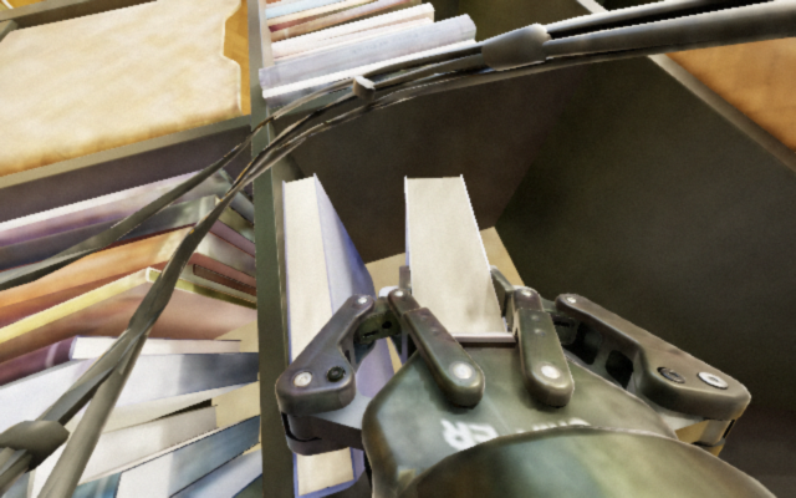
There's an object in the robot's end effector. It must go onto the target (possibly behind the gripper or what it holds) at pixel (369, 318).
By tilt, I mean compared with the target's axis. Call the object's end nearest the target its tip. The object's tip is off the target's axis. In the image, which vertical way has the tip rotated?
Up

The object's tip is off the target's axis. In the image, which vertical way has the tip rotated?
Up

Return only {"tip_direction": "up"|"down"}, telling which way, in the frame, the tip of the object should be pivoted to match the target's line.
{"tip_direction": "down"}

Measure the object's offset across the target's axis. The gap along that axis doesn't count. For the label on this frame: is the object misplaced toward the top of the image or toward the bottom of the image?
Bottom

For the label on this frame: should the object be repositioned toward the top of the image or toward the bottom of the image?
Top

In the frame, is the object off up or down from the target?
down
